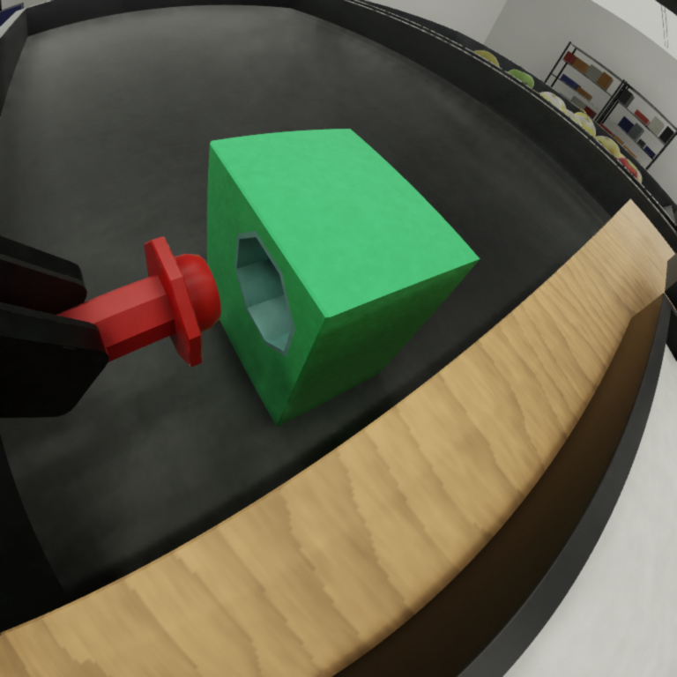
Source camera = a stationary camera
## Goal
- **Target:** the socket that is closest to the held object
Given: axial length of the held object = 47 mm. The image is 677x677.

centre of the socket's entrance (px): (260, 293)
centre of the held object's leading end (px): (207, 287)
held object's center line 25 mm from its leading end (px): (104, 327)
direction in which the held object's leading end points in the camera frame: [0.76, -0.37, 0.54]
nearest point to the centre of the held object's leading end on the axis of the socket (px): (209, 311)
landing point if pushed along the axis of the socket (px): (262, 269)

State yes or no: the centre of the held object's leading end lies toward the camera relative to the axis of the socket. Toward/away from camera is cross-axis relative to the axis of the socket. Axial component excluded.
yes

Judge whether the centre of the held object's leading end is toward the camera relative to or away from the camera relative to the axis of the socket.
toward

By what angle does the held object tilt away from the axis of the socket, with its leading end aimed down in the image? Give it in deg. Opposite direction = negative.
-1

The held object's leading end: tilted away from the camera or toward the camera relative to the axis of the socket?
away

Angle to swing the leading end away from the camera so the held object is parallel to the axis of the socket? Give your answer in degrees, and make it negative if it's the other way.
-4
